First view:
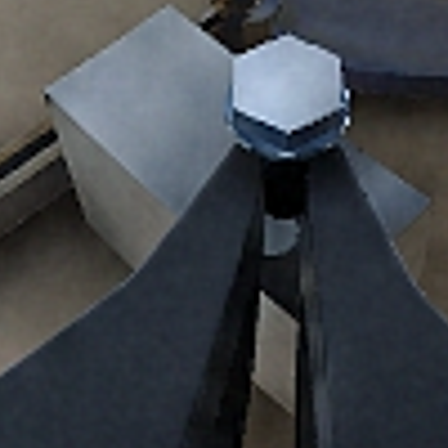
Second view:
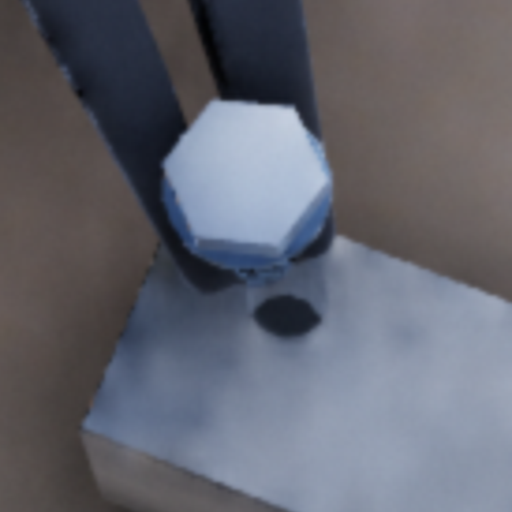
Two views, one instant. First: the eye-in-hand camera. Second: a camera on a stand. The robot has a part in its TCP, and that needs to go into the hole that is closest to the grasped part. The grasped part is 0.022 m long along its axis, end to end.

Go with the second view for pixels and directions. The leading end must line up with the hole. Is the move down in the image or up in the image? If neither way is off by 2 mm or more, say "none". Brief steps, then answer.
Leading end at (257, 252), hole at (287, 297)
Gap along the axis ≈ 11.1 mm
Pushed straight in, it lands at (256, 285)
Its miss has a component of 11.6 px up in the image
Scale that way ≈ 11.89 px/mm
Offset = 11.6 / 11.89 = 1.0 mm
So: none

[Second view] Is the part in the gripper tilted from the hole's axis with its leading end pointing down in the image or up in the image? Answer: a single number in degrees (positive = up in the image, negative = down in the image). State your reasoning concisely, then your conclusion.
Leading end at (257, 252)
20 mm back along its center line: (245, 178)
If it were straight, that would be at (258, 180)
The difference has a component of 2.3 px up in the image
At about 13.74 px/mm, that's 2.3 / 13.74 = 0.2 mm
Its upper end leans asin(0.2 / 20) = 1° that way, so its leading end points down in the image
So: -1

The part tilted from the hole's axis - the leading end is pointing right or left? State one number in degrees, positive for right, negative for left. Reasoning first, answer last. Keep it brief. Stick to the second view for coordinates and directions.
Leading end at (257, 252)
20 mm back along its center line: (245, 178)
If it were straight, that would be at (258, 180)
The difference has a component of 13.0 px left
At about 14.3 px/mm, that's 13.0 / 14.3 = 0.9 mm
Its upper end leans asin(0.9 / 20) = 3° that way, so its leading end points right
So: 3
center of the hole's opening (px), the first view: (270, 231)
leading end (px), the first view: (284, 197)
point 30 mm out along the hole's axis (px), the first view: (258, 79)
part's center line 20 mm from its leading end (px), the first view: (287, 91)
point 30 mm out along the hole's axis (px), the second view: (295, 198)
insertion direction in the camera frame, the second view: [0.01, 0.32, 0.95]
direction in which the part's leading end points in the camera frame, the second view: [0.05, 0.33, 0.94]
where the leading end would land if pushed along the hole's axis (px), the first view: (287, 244)

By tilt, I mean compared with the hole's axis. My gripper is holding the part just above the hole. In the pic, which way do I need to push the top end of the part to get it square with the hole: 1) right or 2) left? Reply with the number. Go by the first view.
2

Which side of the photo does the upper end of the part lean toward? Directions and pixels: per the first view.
The right.
